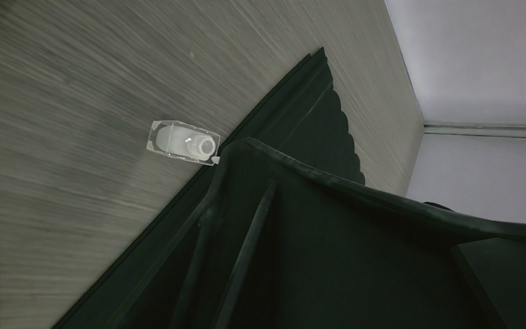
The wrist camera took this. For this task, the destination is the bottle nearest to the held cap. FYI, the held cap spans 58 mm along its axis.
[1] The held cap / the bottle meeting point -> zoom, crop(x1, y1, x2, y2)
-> crop(150, 110, 250, 210)
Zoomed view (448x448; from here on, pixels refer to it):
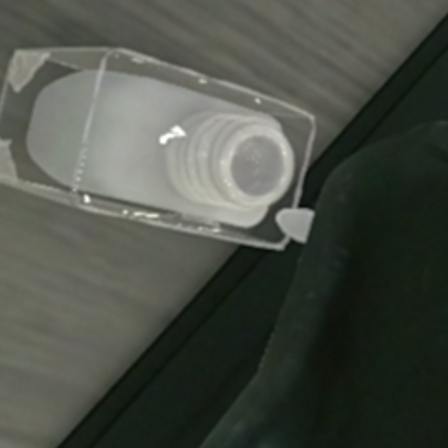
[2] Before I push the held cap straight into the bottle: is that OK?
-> No. Swing the held cap's rear end 6° toward the top of the picture and 2° to the far side, pivoting on its leading end. Move the held cap 6 mm toward the top of the picture and 5 mm to the near side. Then push it straight in.
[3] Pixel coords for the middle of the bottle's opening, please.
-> (259, 165)
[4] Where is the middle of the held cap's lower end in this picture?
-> (285, 217)
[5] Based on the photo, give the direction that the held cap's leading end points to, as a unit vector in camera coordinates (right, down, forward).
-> [-0.65, -0.23, 0.72]
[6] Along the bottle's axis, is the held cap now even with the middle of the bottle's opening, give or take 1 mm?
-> Yes
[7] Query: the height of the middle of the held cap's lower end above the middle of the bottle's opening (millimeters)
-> 1 mm
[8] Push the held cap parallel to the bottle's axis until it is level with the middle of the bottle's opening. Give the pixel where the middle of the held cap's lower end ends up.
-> (282, 216)
